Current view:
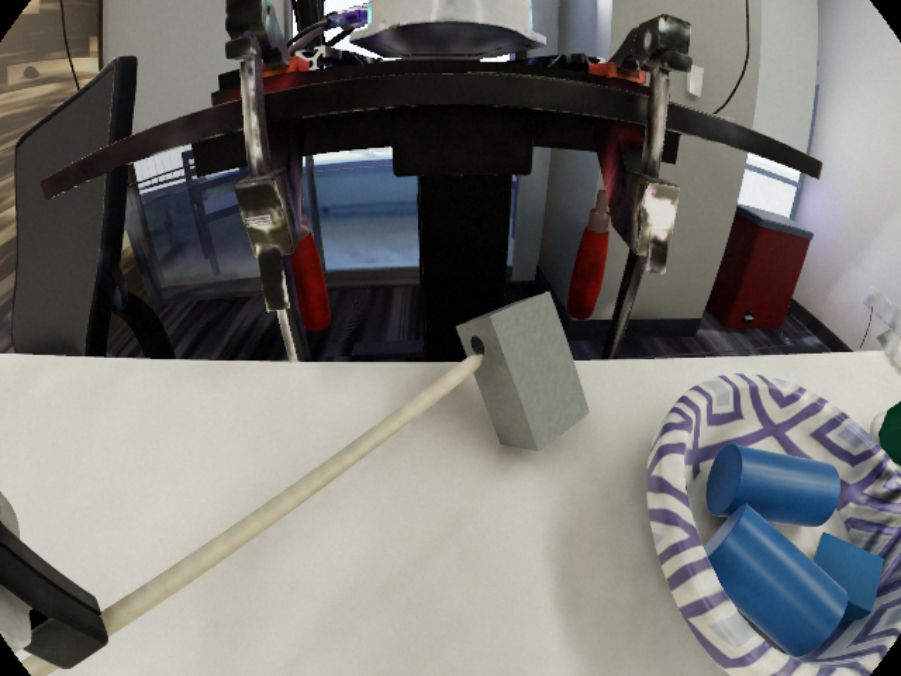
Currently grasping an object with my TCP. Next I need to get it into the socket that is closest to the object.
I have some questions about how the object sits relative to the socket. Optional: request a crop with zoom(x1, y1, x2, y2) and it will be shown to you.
zoom(400, 250, 550, 400)
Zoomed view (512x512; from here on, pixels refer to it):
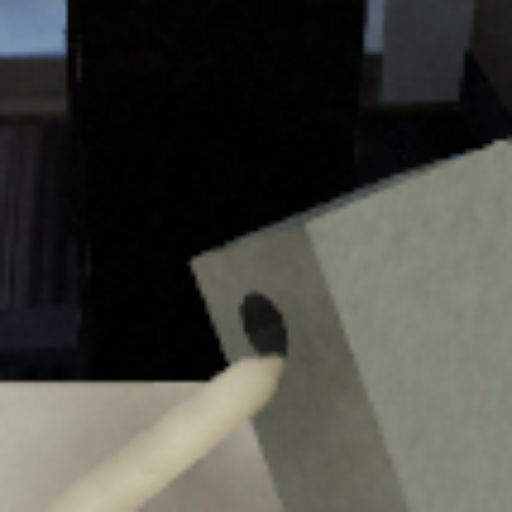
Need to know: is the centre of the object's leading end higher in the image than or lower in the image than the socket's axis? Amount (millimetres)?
Lower, 4 mm
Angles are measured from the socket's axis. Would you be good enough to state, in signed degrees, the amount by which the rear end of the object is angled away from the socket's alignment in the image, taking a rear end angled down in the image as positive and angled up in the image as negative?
+9°
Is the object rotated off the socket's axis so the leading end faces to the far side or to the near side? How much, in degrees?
Far side, 11°
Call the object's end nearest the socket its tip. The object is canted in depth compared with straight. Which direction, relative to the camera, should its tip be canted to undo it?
Toward the camera
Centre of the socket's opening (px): (264, 327)
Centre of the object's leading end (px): (277, 362)
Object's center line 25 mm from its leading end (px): (130, 476)
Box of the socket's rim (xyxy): [240, 291, 288, 362]
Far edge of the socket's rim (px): (246, 335)
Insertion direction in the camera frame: [0.80, -0.34, 0.49]
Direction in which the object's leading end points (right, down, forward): [0.64, -0.42, 0.65]
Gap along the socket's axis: 2 mm
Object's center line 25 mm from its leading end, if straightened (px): (91, 452)
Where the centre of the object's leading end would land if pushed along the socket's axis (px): (290, 356)
